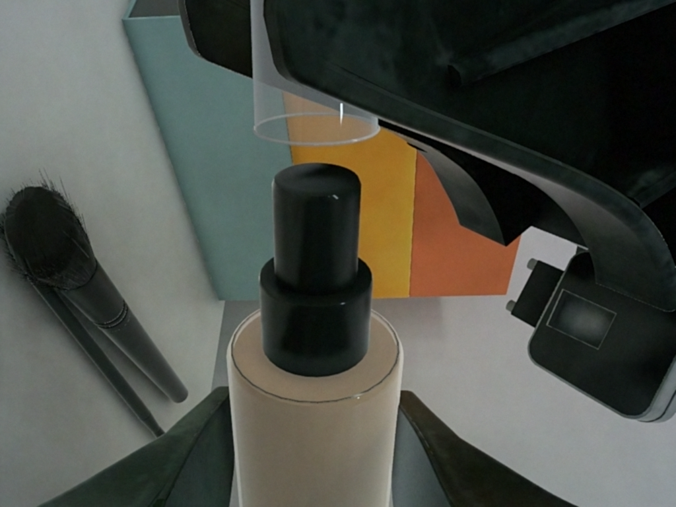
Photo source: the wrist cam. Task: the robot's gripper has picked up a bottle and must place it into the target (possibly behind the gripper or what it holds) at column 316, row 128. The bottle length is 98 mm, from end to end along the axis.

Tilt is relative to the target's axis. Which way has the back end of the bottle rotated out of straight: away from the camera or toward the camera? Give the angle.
Away from the camera, 5°

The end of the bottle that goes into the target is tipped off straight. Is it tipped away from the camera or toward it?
toward

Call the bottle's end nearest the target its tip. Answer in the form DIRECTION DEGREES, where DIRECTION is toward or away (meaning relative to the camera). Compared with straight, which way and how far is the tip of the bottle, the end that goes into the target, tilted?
toward 5

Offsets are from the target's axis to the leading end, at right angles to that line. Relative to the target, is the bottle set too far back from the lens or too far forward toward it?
Too far forward toward the lens, 2.9 mm.
